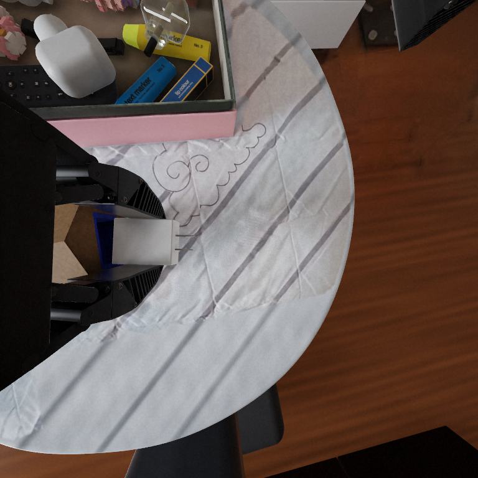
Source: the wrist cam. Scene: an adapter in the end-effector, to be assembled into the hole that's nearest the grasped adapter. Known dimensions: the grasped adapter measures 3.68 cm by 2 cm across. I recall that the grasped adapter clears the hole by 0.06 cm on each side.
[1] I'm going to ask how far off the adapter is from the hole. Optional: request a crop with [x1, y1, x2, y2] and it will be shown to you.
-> [80, 160, 220, 300]
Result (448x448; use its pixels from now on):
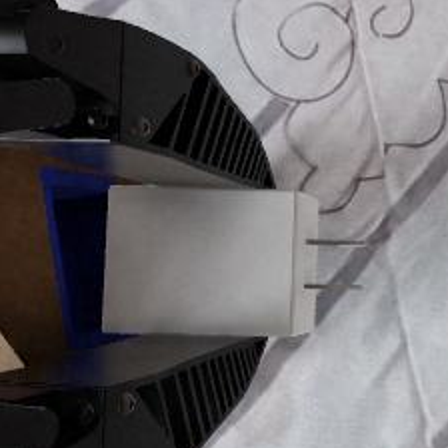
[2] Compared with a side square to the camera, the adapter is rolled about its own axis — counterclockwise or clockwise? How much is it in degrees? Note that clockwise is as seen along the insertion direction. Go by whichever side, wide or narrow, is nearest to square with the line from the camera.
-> 1 degree clockwise
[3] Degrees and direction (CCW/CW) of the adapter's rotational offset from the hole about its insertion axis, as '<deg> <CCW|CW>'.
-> 2 CW
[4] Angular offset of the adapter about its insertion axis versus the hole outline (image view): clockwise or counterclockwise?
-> clockwise
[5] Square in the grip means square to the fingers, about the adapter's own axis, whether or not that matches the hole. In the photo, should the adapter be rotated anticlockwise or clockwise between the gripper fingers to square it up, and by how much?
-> It should be rotated 2° anticlockwise between the fingers.
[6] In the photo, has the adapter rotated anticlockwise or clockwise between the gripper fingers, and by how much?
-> It has rotated 2° clockwise between the fingers.
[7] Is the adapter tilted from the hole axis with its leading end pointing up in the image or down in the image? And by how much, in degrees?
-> 12 degrees up
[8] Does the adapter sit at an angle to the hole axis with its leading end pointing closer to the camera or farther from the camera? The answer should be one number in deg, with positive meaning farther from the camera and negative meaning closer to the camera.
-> -6
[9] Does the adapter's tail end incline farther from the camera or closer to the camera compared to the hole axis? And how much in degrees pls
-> 6 degrees farther
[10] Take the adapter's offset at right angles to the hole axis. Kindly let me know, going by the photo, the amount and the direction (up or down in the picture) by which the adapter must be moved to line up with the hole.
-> Up, 2 mm
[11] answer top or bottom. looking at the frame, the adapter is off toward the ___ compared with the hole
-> bottom
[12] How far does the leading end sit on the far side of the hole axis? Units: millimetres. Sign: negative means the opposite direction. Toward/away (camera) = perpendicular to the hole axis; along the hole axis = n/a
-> 0
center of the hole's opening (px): x=93, y=258
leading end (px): x=125, y=259
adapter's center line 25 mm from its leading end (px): x=222, y=262
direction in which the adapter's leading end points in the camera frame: [-1.00, -0.02, -0.02]
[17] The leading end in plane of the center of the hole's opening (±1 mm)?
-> no
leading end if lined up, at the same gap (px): x=123, y=252
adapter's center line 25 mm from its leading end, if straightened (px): x=214, y=243
